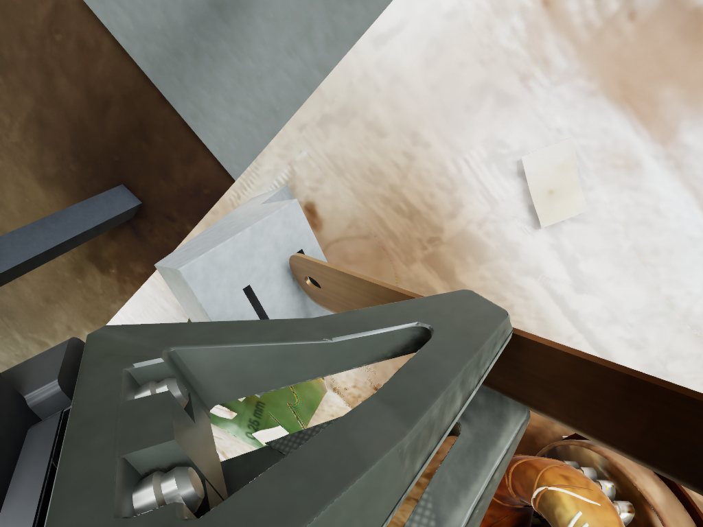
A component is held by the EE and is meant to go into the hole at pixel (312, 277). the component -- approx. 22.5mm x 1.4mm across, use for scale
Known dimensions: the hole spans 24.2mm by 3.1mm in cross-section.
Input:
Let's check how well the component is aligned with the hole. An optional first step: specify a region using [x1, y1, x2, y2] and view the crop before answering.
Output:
[240, 180, 420, 360]
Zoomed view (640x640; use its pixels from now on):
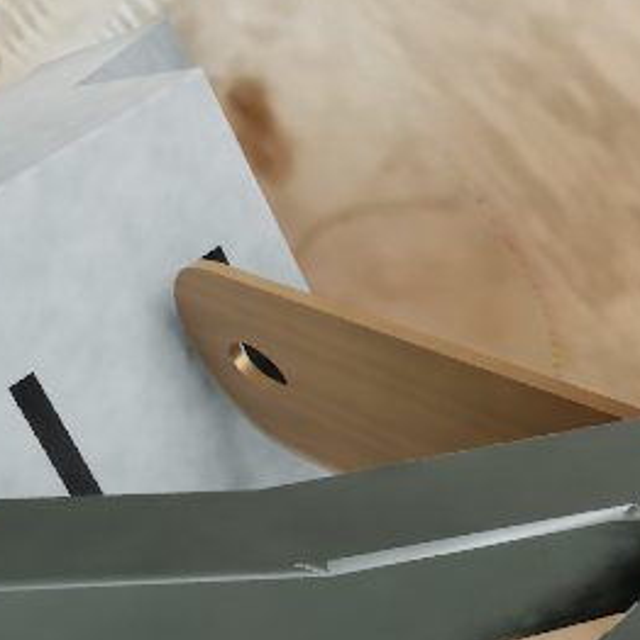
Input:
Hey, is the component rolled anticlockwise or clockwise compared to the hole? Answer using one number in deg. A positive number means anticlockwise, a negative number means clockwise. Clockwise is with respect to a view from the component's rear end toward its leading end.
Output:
1
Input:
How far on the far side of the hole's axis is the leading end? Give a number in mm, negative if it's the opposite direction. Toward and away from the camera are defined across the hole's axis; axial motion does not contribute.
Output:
-9.7
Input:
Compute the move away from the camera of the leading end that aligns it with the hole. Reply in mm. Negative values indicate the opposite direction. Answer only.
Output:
9.7
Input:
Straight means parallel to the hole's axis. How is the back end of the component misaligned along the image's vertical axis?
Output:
Tilted down
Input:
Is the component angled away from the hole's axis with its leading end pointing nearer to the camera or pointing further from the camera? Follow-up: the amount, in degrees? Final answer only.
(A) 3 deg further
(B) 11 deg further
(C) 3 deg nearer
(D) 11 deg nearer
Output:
C
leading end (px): (192, 333)
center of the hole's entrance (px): (257, 346)
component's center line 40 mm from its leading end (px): (445, 441)
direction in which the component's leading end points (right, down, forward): [-0.63, -0.21, 0.75]
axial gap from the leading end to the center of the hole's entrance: 2.4 mm
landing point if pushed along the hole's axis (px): (180, 332)
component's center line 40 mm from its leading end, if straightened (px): (438, 364)
